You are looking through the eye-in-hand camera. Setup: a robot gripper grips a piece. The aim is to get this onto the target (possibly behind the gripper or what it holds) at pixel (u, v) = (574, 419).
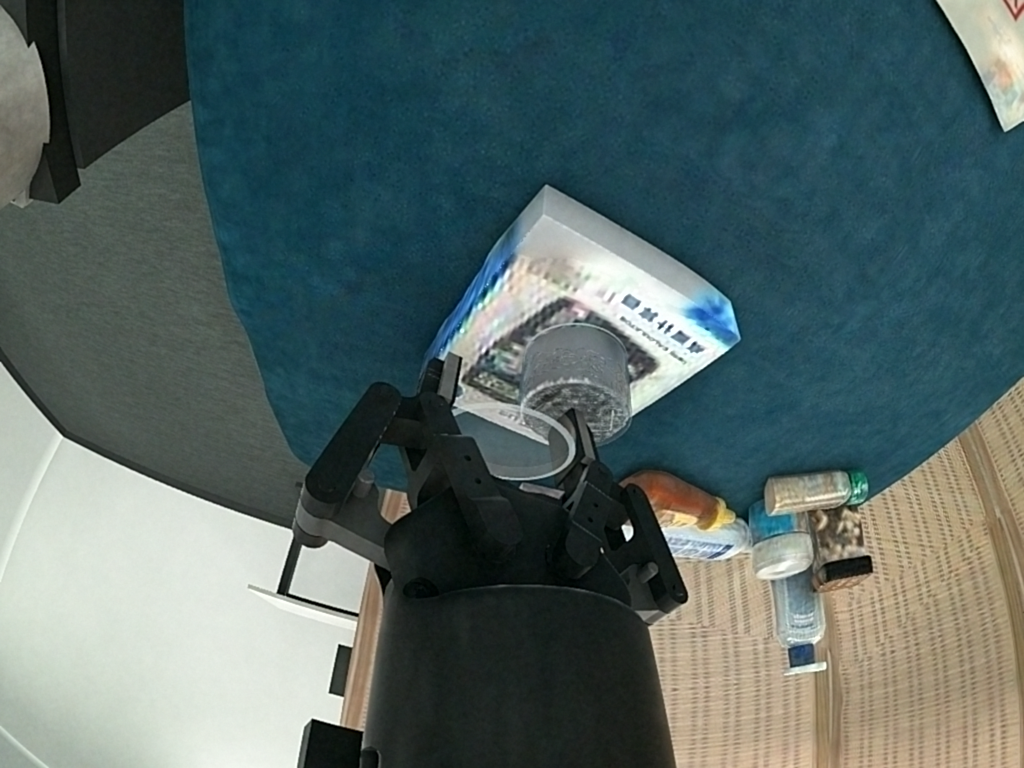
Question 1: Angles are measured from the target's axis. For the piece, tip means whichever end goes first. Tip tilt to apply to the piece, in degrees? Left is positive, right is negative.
+2°
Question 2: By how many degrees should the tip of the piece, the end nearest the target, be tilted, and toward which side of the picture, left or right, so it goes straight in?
2° to the left
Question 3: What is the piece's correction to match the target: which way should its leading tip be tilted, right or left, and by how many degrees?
Left, 2 degrees
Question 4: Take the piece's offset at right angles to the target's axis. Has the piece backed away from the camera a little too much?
No
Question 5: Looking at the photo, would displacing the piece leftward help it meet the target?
No
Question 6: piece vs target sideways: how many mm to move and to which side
30 mm, right
